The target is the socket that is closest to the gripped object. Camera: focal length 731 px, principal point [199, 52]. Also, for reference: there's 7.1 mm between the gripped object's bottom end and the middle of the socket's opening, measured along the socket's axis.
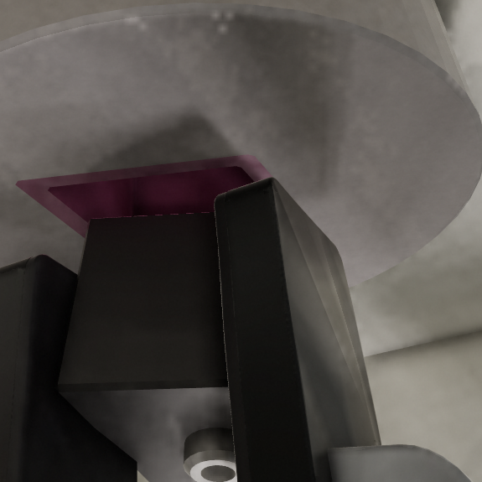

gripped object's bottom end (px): [218, 262]

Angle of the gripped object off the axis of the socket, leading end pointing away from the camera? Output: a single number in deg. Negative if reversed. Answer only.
13.9

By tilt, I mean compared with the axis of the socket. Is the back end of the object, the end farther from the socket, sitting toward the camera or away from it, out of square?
Toward the camera
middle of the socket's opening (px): [184, 214]
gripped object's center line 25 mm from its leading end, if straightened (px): [235, 456]
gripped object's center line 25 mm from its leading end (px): [216, 438]
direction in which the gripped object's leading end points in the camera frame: [0.03, -0.58, 0.81]

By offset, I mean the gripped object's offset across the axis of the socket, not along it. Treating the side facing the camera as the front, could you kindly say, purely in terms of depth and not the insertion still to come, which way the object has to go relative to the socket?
Toward the front

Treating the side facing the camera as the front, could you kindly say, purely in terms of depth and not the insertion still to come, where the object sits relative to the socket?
Behind it
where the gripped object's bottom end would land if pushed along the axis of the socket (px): [214, 217]
